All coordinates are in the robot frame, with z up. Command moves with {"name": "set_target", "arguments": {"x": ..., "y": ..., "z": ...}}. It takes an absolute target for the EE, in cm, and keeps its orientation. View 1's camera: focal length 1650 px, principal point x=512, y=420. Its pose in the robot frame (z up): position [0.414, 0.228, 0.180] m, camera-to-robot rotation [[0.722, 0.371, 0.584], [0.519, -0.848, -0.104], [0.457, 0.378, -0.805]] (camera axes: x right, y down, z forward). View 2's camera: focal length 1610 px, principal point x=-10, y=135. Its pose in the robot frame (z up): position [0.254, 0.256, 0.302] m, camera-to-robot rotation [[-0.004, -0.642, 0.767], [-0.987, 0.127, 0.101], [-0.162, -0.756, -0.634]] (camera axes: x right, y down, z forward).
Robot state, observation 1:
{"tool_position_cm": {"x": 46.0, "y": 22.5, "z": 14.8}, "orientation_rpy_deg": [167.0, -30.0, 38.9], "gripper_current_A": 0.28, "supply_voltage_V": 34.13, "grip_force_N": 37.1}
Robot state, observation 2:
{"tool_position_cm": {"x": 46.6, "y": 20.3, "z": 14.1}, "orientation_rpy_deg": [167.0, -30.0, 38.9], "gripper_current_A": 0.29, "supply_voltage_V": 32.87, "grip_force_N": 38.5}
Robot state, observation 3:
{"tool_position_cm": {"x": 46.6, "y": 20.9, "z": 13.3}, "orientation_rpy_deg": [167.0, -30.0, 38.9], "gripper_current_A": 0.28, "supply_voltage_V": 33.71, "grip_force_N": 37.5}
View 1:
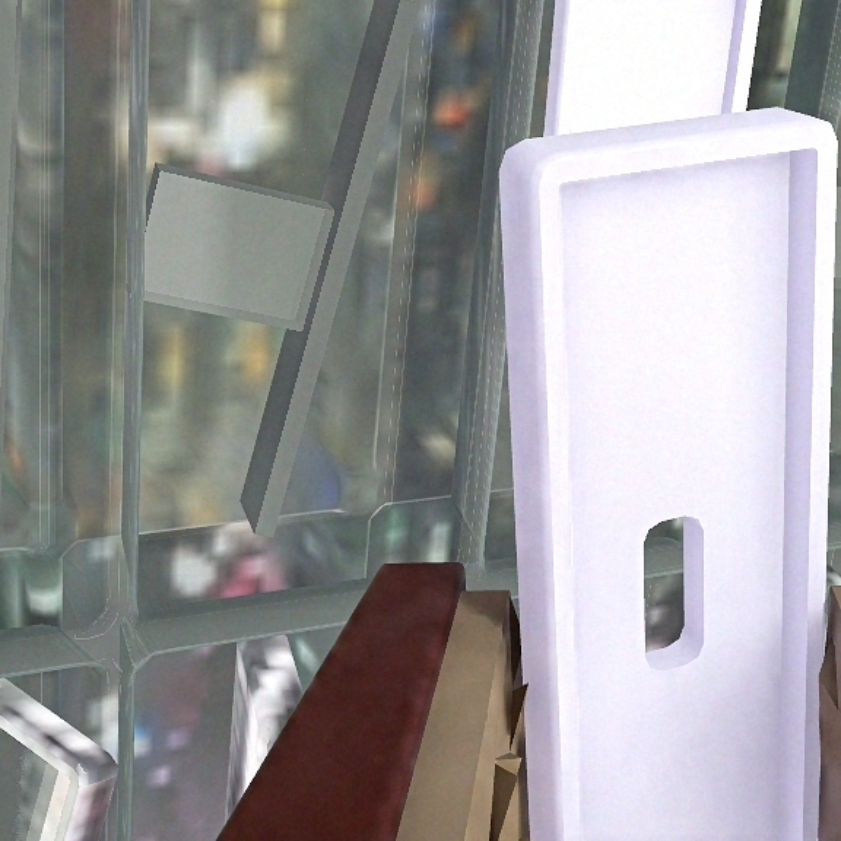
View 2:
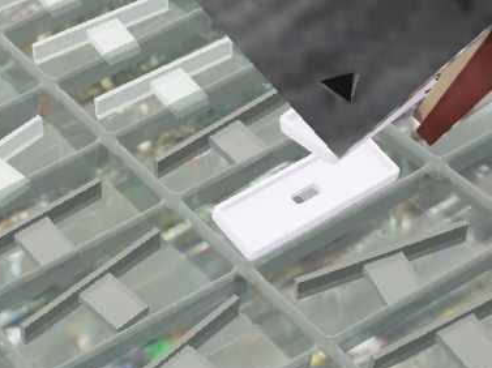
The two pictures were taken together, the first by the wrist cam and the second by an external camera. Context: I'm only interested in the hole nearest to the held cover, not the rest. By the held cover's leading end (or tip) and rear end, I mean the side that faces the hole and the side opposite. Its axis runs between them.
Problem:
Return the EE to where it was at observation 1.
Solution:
{"name": "set_target", "arguments": {"x": 46.0, "y": 22.5, "z": 14.8}}
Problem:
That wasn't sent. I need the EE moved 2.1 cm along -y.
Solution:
{"name": "set_target", "arguments": {"x": 46.6, "y": 18.8, "z": 13.3}}
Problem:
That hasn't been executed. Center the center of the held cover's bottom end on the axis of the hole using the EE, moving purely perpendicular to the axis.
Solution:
{"name": "set_target", "arguments": {"x": 46.6, "y": 20.9, "z": 13.3}}
